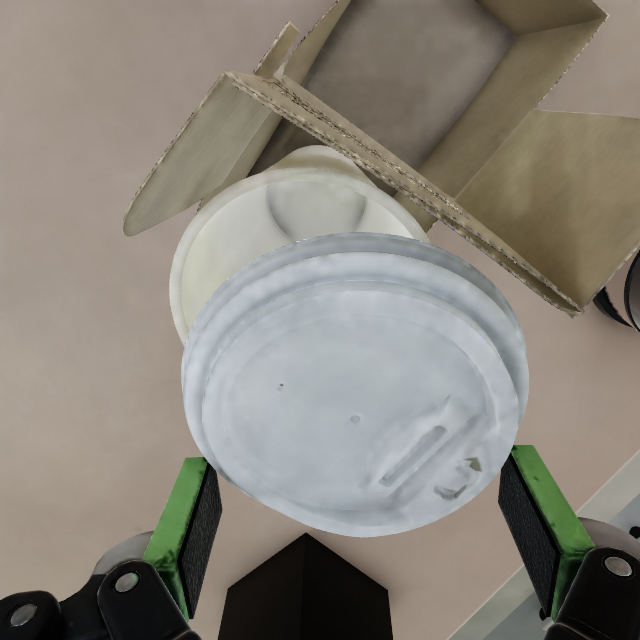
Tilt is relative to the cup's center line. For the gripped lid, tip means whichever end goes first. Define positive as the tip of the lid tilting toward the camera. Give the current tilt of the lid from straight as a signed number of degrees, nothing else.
5

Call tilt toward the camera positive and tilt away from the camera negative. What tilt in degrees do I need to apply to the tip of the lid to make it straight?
-5°

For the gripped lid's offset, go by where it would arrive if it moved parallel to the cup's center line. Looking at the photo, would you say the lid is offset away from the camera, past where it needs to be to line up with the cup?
Yes

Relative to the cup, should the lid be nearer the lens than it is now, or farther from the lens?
Nearer

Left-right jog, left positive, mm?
13 mm

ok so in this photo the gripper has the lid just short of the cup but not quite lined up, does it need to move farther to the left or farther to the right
farther to the left

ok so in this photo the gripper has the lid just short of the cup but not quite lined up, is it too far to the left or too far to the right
too far to the right
